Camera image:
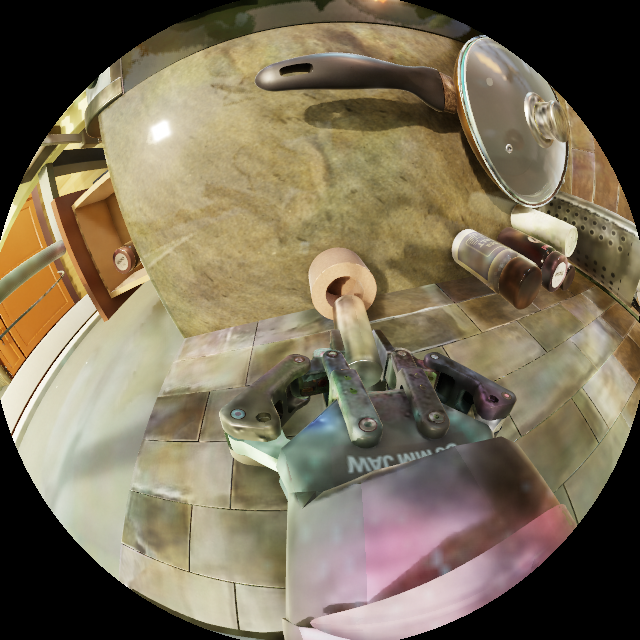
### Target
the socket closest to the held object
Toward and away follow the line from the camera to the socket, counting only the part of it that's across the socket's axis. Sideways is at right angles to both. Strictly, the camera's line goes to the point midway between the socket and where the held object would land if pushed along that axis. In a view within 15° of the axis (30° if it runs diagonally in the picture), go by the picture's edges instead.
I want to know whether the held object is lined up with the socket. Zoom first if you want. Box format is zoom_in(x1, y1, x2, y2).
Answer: zoom_in(280, 260, 430, 410)
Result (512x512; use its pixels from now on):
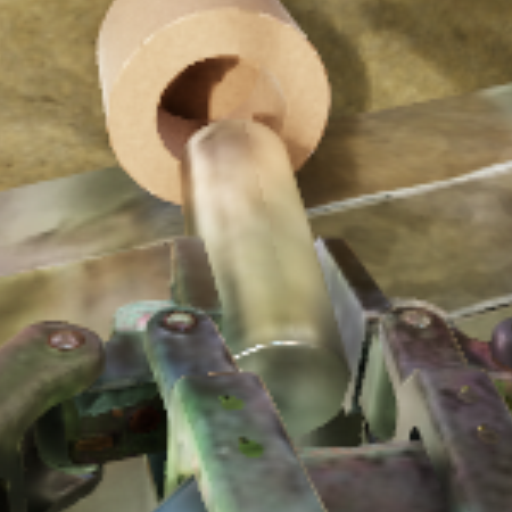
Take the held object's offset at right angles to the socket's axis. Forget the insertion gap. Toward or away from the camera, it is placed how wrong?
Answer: Too far away from the camera
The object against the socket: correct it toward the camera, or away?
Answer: toward the camera
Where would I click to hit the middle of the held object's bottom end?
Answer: x=233, y=164
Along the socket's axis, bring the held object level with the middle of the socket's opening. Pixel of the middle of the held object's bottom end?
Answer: x=232, y=161
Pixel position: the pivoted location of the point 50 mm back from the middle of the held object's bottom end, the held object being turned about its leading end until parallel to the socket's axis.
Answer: x=280, y=292
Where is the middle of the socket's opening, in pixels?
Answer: x=221, y=115
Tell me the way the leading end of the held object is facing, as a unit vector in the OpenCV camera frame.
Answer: [-0.01, -0.59, 0.81]
